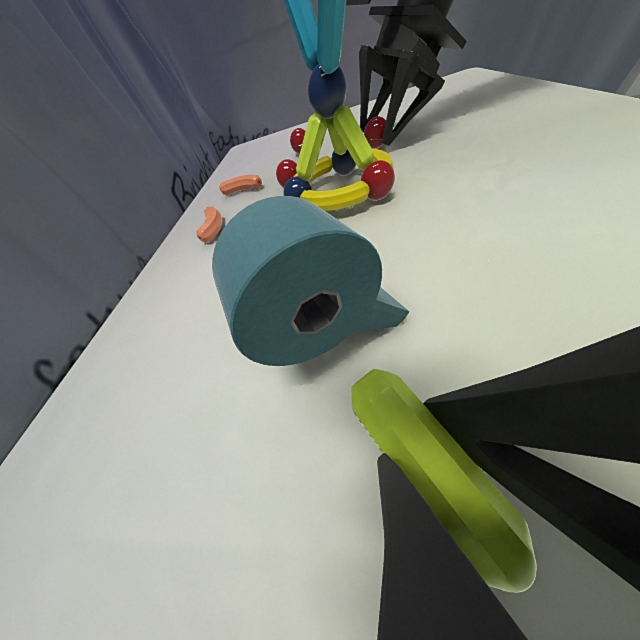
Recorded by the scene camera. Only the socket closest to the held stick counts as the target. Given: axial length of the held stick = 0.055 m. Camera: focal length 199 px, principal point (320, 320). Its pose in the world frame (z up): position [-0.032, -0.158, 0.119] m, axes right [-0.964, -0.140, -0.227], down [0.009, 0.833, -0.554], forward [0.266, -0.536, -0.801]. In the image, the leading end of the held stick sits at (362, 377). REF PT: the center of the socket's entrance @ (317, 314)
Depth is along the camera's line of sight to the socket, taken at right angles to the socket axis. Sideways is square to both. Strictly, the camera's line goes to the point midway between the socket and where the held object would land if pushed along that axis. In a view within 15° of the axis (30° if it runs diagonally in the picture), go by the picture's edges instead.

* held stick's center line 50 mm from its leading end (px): (495, 546)
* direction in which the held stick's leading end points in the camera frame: [-0.58, -0.73, 0.36]
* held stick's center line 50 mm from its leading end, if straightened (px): (520, 593)
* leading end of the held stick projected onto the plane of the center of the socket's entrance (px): (320, 320)
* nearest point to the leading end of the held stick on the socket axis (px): (361, 372)
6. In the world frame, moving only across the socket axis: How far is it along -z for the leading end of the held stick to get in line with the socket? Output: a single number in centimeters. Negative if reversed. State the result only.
-0.50
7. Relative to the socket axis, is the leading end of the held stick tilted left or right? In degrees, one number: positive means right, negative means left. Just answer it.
-2
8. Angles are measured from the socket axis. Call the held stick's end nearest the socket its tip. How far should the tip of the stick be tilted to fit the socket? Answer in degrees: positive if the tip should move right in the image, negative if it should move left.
+2°
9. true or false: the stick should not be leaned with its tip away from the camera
false
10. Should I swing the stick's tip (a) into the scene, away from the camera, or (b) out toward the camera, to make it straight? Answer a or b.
a
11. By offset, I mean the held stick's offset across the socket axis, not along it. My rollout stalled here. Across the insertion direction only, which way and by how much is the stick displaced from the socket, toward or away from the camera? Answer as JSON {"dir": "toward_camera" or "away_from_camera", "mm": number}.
{"dir": "away_from_camera", "mm": 5.0}
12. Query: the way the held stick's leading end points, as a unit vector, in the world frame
[0.65, -0.72, 0.24]
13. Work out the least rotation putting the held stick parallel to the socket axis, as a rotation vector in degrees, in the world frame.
[11, 9, -4]
